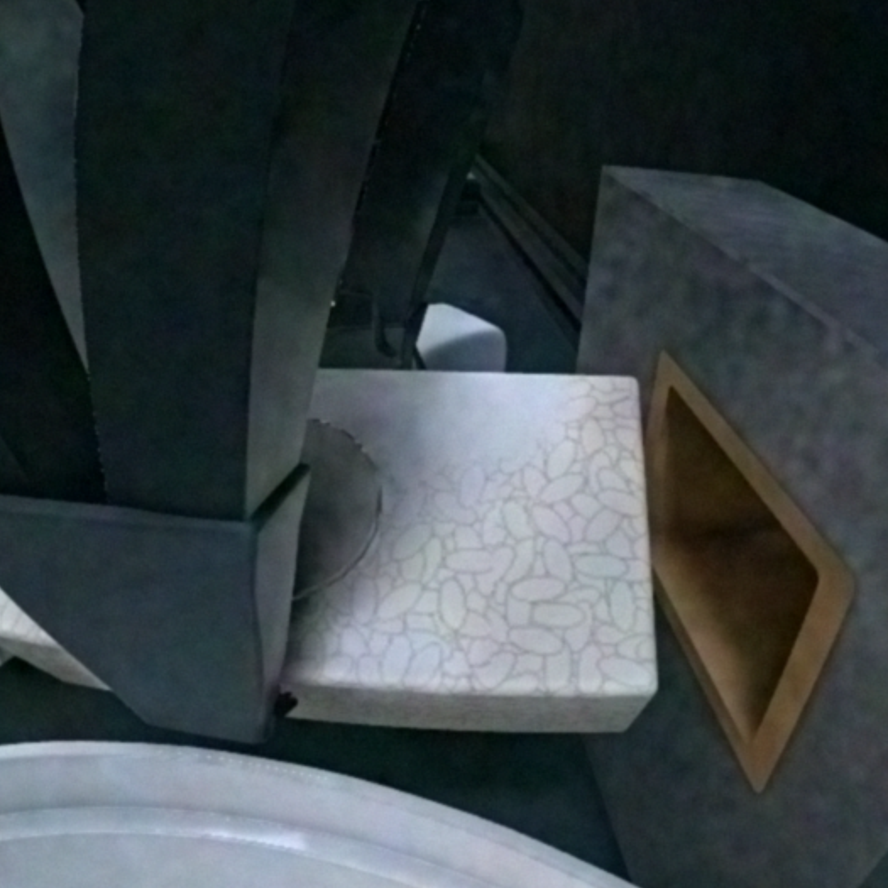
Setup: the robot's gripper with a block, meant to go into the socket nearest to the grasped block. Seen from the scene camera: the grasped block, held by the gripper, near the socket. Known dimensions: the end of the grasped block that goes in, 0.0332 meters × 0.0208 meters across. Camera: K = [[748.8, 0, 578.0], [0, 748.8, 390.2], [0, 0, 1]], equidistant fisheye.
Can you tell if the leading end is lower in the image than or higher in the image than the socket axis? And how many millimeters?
0.2 mm higher
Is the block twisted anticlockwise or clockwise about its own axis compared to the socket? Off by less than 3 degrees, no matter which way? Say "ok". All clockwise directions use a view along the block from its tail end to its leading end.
clockwise
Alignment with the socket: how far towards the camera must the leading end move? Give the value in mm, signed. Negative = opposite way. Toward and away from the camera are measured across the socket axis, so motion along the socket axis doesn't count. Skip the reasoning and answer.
0.1
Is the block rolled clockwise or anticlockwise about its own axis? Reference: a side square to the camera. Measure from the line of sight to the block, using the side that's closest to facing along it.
anticlockwise
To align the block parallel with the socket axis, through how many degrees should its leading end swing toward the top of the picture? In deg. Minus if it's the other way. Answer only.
5
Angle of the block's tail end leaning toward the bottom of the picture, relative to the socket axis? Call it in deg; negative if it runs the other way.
-5
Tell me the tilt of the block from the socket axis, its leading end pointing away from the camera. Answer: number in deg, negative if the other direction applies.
-11
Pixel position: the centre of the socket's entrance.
(709, 554)
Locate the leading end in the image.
(634, 560)
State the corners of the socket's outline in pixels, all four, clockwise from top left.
(670, 382), (821, 575), (749, 750), (639, 540)
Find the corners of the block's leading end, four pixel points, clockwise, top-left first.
(639, 372), (660, 694), (628, 732), (617, 470)
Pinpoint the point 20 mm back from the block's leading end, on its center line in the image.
(442, 556)
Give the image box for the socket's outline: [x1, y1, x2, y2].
[639, 382, 821, 750]
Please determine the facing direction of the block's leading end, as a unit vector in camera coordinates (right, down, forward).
[1.00, 0.03, 0.06]
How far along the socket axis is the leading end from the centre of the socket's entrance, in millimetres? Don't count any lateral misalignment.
8.5 mm
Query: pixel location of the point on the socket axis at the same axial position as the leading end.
(635, 561)
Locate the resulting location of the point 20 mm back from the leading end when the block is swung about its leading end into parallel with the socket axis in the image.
(442, 573)
